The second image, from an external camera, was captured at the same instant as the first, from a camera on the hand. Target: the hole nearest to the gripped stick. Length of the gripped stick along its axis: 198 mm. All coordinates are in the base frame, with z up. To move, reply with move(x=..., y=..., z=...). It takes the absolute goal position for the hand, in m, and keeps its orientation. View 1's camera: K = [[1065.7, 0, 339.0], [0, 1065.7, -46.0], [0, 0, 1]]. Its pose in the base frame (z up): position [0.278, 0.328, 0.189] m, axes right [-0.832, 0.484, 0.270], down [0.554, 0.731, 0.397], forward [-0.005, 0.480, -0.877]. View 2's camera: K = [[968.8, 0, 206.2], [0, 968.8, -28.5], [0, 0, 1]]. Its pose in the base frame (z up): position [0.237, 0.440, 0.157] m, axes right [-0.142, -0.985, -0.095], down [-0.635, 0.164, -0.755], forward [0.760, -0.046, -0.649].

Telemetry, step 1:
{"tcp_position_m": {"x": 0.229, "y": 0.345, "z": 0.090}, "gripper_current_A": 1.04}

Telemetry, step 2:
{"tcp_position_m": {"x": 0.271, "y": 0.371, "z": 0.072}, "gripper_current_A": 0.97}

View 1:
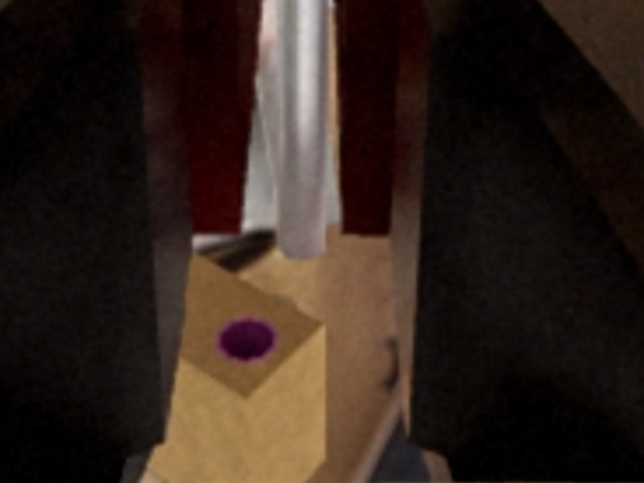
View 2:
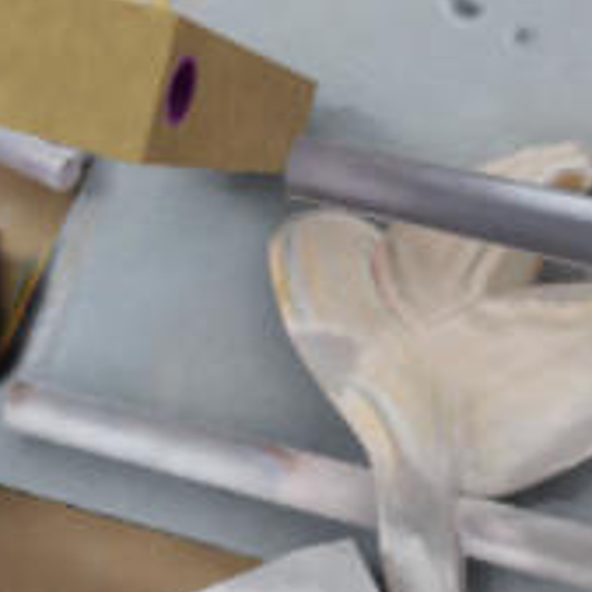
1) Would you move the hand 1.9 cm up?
move(x=0.271, y=0.371, z=0.091)
